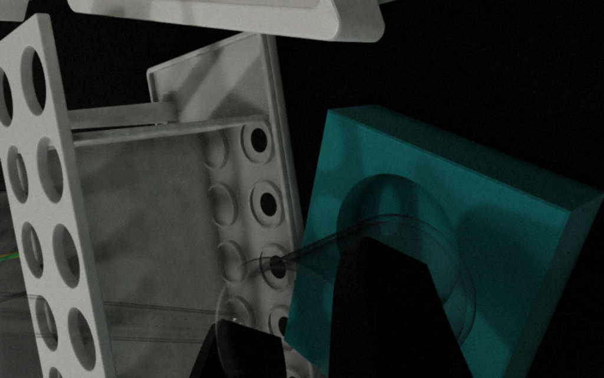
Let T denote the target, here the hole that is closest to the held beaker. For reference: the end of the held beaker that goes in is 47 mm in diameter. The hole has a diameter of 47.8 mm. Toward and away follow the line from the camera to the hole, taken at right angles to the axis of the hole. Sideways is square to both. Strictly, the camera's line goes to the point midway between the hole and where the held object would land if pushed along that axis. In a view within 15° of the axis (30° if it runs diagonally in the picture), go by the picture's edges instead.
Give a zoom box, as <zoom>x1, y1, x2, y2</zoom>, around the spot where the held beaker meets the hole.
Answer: <zoom>200, 8, 570, 378</zoom>
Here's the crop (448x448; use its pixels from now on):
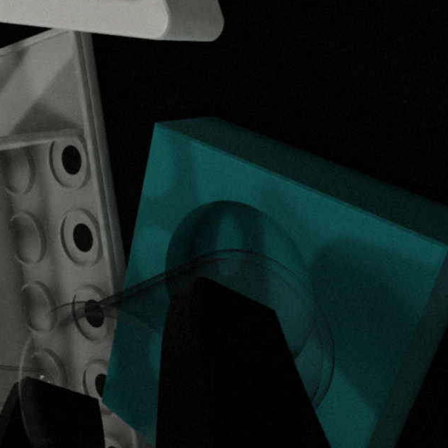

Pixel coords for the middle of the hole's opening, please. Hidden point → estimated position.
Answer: (232, 289)

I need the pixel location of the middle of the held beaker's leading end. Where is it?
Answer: (248, 335)

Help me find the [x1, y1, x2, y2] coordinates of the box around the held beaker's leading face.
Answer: [174, 248, 336, 420]

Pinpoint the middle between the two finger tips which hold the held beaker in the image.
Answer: (130, 353)

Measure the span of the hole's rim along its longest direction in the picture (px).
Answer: 183 px

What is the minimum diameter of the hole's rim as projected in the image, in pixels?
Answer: 140 px

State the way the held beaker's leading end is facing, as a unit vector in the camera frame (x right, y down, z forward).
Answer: [0.63, -0.20, 0.75]

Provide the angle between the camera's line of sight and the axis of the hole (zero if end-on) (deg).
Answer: 39 degrees

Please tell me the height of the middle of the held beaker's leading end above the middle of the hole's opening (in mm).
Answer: 5.5 mm

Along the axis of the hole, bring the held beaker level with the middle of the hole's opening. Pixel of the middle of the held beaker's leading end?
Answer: (260, 329)

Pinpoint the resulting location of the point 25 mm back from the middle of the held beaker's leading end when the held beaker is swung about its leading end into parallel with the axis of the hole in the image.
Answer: (185, 367)

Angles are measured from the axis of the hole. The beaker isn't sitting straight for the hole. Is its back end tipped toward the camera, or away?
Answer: Toward

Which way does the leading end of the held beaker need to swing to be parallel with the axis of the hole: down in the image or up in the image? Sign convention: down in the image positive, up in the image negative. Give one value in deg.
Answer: 4

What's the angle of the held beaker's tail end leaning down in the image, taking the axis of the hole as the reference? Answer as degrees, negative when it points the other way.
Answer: 4

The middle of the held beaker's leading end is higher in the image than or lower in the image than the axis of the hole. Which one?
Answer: Lower

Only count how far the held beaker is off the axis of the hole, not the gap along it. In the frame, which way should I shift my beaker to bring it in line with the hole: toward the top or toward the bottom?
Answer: top

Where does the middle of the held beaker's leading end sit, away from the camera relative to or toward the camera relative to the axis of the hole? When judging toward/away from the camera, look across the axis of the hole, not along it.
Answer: Toward

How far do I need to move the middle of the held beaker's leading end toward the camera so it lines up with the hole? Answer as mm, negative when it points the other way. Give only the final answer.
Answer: -2.6
